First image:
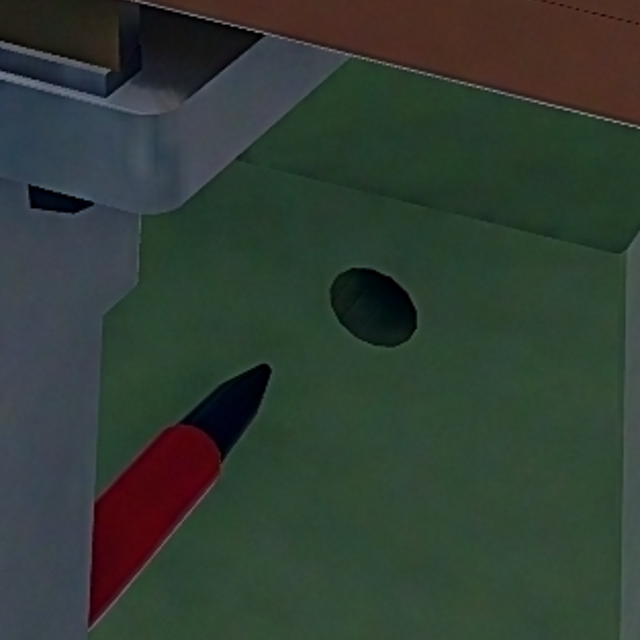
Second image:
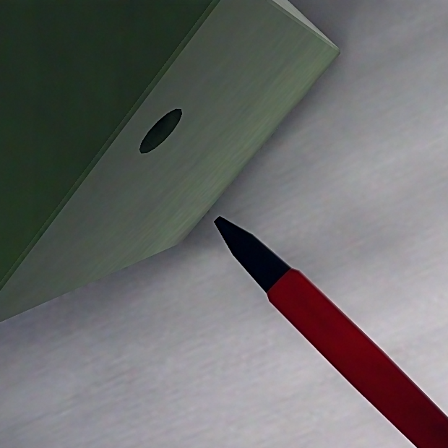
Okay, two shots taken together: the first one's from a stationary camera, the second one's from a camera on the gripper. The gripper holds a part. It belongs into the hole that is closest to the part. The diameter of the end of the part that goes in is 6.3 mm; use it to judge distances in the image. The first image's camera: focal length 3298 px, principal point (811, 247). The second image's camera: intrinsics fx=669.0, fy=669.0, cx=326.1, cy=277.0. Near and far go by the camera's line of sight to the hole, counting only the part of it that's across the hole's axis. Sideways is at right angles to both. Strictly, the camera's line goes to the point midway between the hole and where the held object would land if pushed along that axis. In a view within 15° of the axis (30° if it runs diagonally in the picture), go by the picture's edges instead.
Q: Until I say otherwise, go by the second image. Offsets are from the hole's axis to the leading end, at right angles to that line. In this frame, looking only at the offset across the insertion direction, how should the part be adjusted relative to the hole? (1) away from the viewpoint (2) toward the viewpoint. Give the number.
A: 1
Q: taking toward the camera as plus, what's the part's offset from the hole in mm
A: +1.7 mm
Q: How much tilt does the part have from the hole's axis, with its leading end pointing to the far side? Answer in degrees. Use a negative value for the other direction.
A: 1
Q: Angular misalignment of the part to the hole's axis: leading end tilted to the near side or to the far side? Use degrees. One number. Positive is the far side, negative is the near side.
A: 1
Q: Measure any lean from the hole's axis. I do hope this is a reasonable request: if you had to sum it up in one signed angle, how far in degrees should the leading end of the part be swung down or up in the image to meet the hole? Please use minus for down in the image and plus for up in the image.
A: -2°
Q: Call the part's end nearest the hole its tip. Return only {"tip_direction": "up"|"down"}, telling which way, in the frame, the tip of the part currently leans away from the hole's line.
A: {"tip_direction": "up"}
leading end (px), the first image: (265, 369)
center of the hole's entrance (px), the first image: (373, 307)
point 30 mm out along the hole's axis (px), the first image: (209, 518)
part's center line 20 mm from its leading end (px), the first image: (142, 507)
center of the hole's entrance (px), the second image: (161, 131)
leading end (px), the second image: (217, 219)
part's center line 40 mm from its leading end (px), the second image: (423, 424)
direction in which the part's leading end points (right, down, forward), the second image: [-0.71, -0.70, 0.00]
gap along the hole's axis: 14.3 mm
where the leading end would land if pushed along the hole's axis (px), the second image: (140, 147)
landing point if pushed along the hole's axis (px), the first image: (341, 274)
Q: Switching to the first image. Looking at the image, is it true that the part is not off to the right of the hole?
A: Yes
